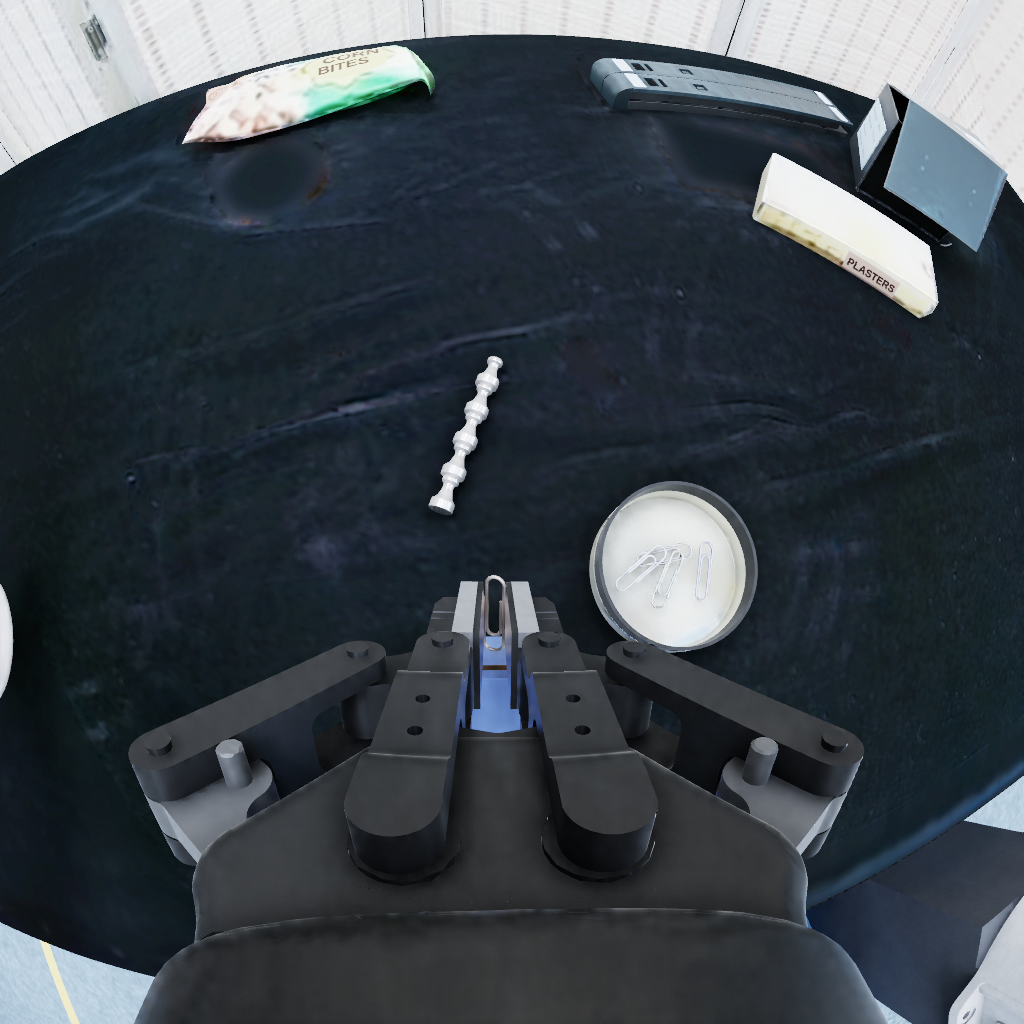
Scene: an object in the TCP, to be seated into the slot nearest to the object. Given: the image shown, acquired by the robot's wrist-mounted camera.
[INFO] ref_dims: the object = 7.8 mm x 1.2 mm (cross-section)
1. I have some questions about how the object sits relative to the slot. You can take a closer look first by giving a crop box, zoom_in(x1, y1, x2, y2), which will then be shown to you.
zoom_in(400, 520, 560, 680)
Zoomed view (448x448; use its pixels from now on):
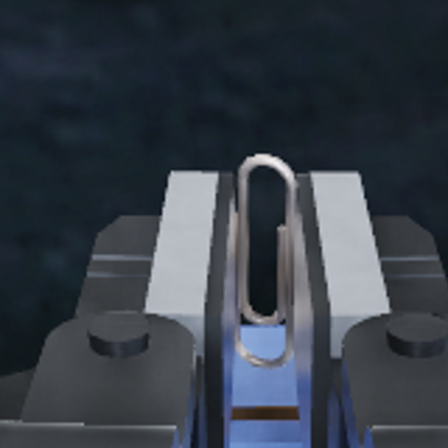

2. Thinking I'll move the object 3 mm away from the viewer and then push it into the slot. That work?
Not yet. Swing the object's back end 10° away from the viewer, pivoting on its leading end. Roll it 21° anticlockwise, as seen from its back end. Then make that move, and slide it straight in.

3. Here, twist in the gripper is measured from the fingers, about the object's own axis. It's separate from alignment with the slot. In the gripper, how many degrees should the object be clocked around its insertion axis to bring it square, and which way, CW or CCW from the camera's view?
20° CCW

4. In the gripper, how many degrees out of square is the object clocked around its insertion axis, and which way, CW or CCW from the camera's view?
20° CW

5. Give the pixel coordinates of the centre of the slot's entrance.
[265, 413]

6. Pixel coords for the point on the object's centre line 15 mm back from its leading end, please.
[262, 260]

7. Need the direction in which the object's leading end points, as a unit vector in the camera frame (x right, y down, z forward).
[-0.02, 0.92, 0.38]

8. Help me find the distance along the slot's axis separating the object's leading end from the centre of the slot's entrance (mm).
8

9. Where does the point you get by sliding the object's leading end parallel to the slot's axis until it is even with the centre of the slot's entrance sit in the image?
[262, 427]

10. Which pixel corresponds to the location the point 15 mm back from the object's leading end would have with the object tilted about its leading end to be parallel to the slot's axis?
[262, 249]
